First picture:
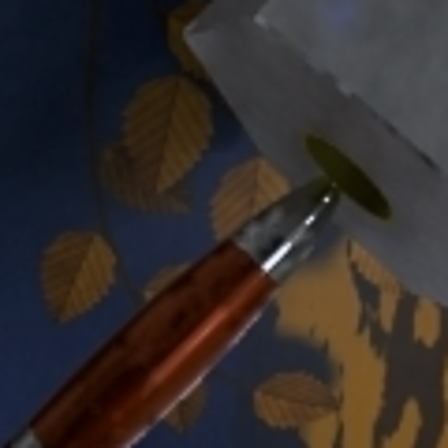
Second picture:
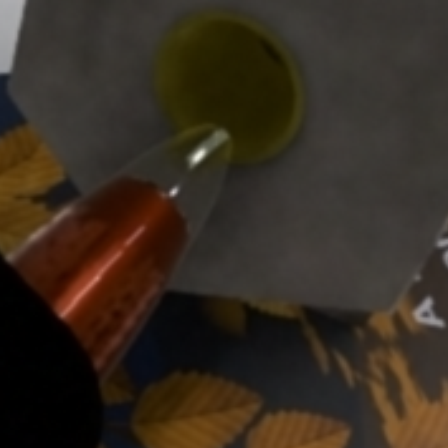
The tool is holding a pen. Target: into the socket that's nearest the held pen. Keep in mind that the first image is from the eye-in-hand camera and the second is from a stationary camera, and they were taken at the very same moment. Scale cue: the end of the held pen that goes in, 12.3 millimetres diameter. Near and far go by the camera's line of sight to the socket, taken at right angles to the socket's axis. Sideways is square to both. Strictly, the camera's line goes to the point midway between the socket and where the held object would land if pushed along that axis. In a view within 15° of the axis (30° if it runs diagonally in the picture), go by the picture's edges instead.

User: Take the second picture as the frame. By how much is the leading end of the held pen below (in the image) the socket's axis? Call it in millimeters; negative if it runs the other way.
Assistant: 3.2
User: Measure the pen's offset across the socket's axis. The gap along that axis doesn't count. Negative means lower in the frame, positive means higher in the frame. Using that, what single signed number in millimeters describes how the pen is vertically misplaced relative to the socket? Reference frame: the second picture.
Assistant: -3.2 mm
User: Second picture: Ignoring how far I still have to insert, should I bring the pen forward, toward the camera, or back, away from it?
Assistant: I should bring it forward.
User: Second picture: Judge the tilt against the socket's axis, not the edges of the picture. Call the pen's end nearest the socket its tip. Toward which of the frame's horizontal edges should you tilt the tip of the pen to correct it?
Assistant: Toward the bottom edge
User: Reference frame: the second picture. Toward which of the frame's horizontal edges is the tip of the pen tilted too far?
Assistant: Toward the top edge
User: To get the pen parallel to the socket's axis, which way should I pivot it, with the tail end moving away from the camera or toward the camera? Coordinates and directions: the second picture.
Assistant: toward
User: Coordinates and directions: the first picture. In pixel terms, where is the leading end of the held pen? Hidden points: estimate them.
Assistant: (333, 183)
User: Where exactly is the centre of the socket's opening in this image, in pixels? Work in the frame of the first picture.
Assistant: (347, 177)
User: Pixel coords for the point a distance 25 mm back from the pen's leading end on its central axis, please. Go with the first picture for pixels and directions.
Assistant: (203, 311)
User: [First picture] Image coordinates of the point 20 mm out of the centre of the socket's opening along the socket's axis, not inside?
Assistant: (243, 287)
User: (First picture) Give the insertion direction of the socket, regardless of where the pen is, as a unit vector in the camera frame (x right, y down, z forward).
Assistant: [0.70, -0.71, 0.00]
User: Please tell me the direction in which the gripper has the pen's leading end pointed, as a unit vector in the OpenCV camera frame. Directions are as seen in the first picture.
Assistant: [0.70, -0.70, -0.14]
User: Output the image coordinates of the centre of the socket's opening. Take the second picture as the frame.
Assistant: (225, 89)
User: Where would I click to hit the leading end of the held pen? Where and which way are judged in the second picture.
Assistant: (216, 137)
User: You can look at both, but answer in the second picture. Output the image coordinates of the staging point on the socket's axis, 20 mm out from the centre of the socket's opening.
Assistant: (124, 171)
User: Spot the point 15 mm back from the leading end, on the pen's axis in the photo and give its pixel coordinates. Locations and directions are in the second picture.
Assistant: (143, 219)
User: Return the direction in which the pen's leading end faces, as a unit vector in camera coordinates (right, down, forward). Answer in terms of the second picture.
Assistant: [0.47, -0.47, 0.74]
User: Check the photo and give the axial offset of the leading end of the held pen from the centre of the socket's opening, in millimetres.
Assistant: 0.6 mm
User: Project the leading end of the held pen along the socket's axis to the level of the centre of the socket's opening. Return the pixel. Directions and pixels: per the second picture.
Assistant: (219, 135)
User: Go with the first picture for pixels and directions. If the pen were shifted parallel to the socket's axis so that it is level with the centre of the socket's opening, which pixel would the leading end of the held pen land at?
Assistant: (336, 180)
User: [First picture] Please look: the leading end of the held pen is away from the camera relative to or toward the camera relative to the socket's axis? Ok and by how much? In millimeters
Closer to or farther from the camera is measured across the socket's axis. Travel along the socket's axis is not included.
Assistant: away, 5.4 mm
